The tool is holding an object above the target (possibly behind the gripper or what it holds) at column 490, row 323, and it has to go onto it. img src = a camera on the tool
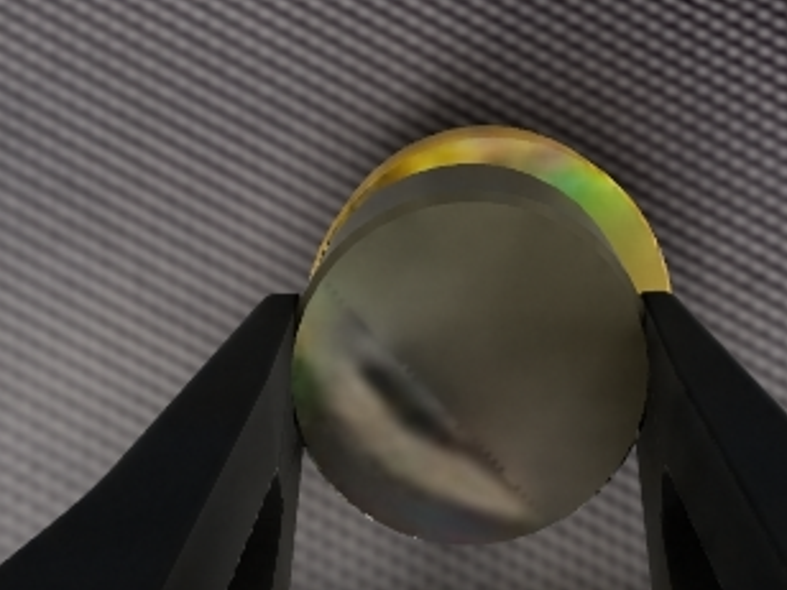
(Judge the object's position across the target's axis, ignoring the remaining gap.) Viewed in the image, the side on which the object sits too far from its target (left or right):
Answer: Left
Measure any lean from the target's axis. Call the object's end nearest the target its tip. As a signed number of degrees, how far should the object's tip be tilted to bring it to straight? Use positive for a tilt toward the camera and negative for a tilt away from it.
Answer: -8.7°
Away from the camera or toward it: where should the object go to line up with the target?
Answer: Away from it
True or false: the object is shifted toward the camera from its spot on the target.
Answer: True
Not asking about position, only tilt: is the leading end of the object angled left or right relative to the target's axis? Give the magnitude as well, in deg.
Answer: 2.7 degrees right
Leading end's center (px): (469, 320)
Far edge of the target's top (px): (520, 516)
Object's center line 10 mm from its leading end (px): (470, 374)
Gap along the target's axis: 9.4 mm
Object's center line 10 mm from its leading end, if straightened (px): (473, 356)
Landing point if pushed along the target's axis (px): (465, 291)
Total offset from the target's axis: 4.2 mm
